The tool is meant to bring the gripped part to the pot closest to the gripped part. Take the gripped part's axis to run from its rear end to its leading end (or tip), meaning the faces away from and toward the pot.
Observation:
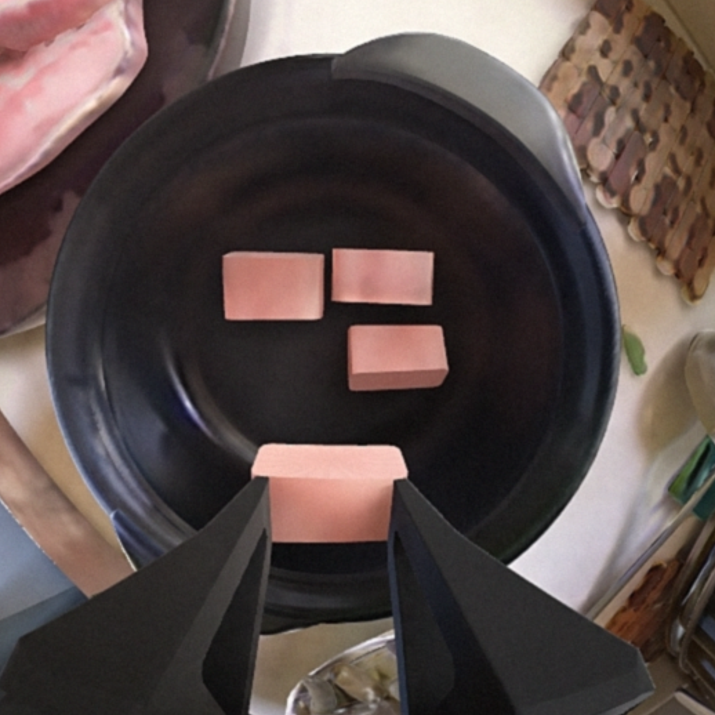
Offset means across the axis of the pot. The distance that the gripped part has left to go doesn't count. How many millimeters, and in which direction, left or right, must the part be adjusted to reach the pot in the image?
3.7 mm, left
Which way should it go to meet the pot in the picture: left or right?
Left
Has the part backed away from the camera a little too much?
Yes
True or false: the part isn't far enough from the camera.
False
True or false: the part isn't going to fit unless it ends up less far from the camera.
True
